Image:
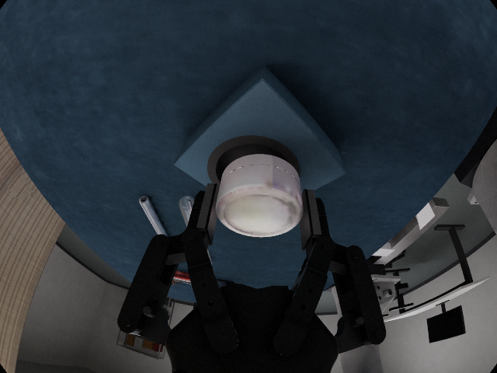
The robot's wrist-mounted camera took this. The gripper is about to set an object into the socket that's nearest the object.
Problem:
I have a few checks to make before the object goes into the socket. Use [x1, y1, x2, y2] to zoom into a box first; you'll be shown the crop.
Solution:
[180, 80, 330, 230]
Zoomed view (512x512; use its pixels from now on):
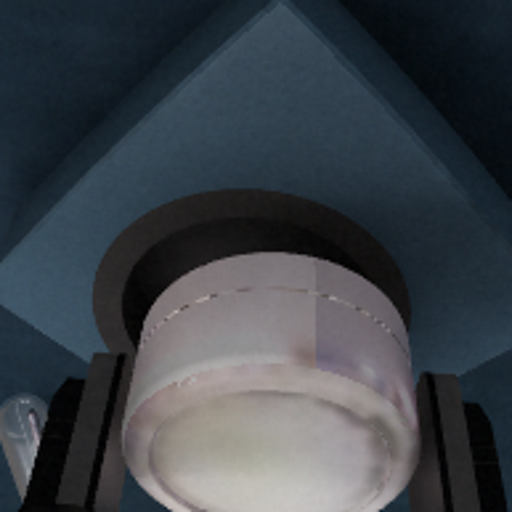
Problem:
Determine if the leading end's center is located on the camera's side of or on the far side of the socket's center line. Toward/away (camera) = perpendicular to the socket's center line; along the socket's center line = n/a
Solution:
Camera's side
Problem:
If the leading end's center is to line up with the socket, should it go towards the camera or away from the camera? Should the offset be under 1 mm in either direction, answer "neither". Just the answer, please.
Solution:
Away
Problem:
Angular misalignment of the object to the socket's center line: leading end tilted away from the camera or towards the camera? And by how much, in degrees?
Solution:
0°
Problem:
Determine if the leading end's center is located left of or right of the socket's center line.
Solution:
Right
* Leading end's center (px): (274, 351)
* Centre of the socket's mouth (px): (249, 323)
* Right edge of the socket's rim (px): (378, 334)
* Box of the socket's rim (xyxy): [121, 217, 379, 405]
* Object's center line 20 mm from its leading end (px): (271, 422)
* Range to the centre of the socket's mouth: 17.5 cm
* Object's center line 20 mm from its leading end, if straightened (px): (270, 422)
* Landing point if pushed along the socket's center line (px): (277, 306)
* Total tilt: 1°
